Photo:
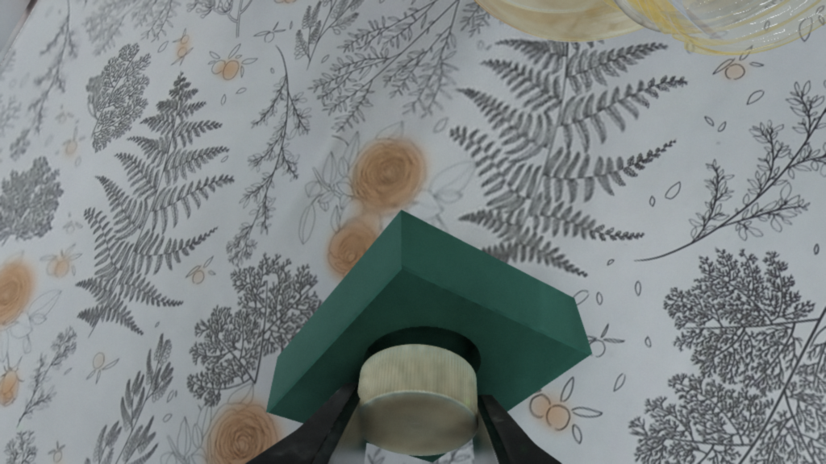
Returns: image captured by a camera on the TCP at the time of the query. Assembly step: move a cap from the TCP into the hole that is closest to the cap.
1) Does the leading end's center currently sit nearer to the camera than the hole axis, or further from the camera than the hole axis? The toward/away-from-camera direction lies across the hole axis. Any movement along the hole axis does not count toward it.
further

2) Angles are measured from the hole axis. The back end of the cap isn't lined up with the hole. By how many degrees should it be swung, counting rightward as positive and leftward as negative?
+4°

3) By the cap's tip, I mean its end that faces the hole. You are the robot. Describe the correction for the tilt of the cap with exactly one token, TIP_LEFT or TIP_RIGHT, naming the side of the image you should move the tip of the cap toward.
TIP_LEFT
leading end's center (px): x=417, y=379
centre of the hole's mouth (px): x=422, y=363
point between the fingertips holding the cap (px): x=418, y=383
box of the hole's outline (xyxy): [363, 326, 480, 396]
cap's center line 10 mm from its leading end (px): x=416, y=414
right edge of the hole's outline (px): x=480, y=362
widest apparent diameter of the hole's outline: 118 px
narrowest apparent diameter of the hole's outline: 69 px
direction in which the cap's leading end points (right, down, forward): [0.05, -0.65, 0.76]
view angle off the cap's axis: 56°
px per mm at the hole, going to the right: 3.8
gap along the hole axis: 3.6 mm
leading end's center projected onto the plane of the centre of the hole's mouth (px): x=417, y=367
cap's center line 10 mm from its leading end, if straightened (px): x=418, y=414
